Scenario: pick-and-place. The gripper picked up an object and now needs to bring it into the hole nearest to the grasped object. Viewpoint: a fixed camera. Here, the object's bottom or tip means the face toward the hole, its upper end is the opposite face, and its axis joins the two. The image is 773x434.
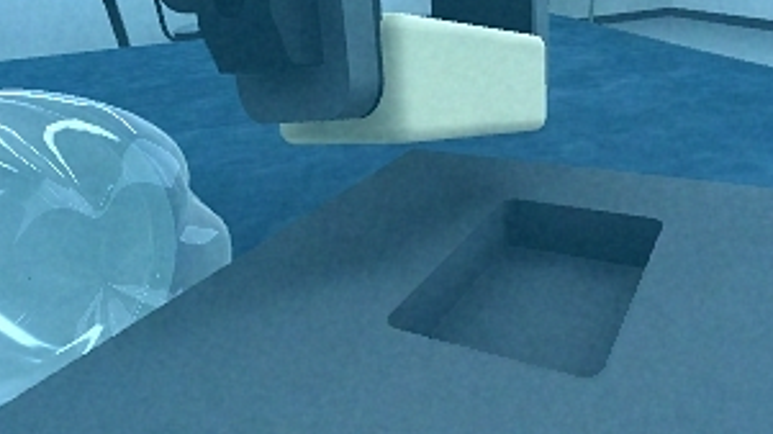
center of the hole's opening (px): x=540, y=265
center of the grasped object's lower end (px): x=424, y=136
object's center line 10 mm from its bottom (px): x=420, y=74
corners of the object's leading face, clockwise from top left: x=277, y=145, x=437, y=132, x=548, y=129, x=403, y=144
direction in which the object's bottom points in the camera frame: [0.04, 0.96, 0.26]
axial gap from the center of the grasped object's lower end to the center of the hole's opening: 12.4 mm
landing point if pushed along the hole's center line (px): x=430, y=204
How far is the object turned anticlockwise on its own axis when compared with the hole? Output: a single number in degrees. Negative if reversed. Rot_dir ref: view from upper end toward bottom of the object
-9.0
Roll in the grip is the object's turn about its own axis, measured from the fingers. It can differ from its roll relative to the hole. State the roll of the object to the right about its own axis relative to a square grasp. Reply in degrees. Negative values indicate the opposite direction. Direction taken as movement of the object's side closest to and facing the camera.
-1.4
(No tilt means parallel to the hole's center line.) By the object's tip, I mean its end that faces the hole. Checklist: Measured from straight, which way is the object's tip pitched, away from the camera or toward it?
The tip is pitched 15.5° toward the camera.
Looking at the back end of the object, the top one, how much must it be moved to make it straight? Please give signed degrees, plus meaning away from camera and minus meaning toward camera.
-15.5°
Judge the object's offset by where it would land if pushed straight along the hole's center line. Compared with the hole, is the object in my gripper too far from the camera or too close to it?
It's too far from the camera.
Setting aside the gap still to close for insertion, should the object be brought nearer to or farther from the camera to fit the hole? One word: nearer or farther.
nearer
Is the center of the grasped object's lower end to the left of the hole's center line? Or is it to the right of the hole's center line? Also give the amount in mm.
left, 16.9 mm
